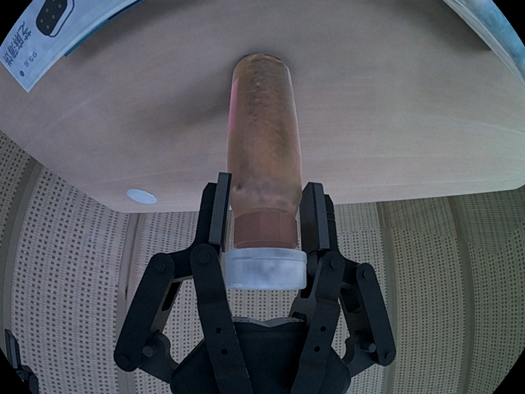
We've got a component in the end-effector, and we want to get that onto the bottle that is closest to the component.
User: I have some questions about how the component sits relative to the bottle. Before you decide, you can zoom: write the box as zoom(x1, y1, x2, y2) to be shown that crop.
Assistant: zoom(210, 190, 340, 320)
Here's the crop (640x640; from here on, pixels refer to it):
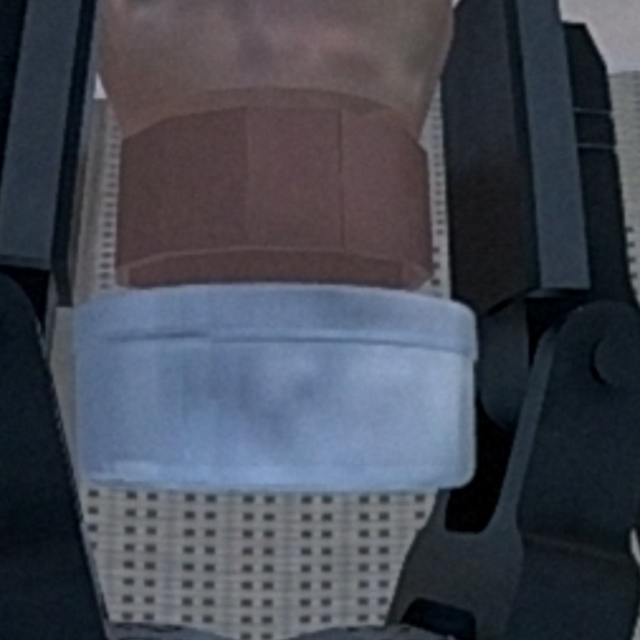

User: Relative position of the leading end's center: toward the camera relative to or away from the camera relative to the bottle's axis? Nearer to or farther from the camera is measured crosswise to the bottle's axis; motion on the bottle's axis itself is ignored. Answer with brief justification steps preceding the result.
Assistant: Leading end at [273, 322], bottle at [271, 284]
Gap along the axis ≈ 5.2 mm
Pushed straight on, it lands at [274, 273]
Its miss has a component of 10.8 px toward the camera
Scale that way ≈ 1.89 px/mm
Offset = 10.8 / 1.89 = 5.7 mm
Final answer: Toward

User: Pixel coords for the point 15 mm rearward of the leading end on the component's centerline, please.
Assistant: [272, 467]

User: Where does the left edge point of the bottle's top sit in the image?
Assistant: [111, 280]

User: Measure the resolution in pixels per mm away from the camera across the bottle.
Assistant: 1.8

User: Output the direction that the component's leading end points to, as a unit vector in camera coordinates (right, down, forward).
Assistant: [0.01, -0.90, 0.43]

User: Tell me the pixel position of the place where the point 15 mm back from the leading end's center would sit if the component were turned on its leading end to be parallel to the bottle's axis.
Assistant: [271, 467]
